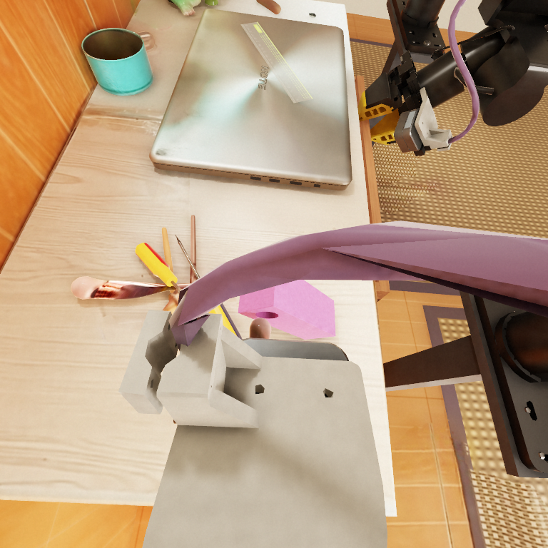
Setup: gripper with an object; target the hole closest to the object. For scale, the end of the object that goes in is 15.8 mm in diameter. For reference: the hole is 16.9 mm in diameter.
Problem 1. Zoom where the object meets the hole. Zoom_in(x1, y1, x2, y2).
zoom_in(190, 270, 290, 370)
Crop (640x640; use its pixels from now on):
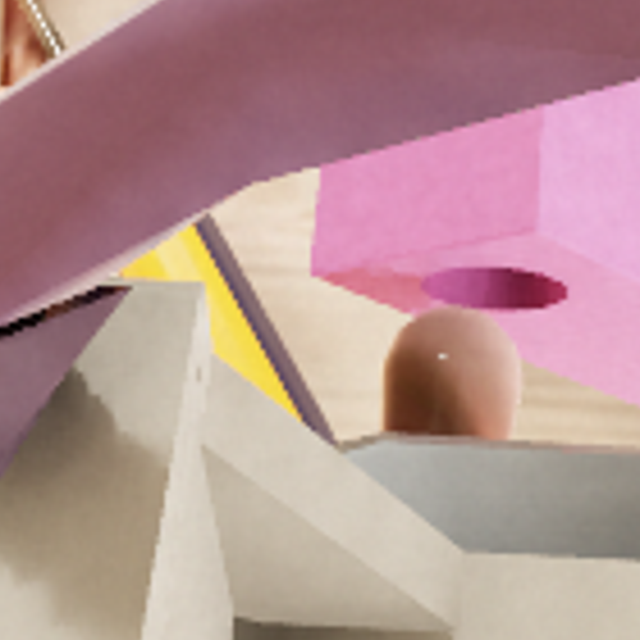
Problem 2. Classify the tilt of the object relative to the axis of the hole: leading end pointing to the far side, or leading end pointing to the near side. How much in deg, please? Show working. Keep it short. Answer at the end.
Leading end at (456, 311)
10 mm back along its center line: (451, 394)
If it were straight, that would be at (449, 398)
The difference has a component of 2.6 px to the near side
At about 2.17 px/mm, that's 2.6 / 2.17 = 1.2 mm
Its rear end leans asin(1.2 / 10) = 7° that way, so its leading end points to the far side
Answer: Far side, 7°
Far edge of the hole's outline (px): (492, 310)
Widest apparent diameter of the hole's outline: 148 px
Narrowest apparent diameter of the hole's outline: 44 px
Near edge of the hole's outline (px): (496, 266)
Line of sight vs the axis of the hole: 73°
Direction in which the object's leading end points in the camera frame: [0.03, -0.84, 0.54]
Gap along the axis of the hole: 2.8 mm
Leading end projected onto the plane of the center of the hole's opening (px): (457, 287)
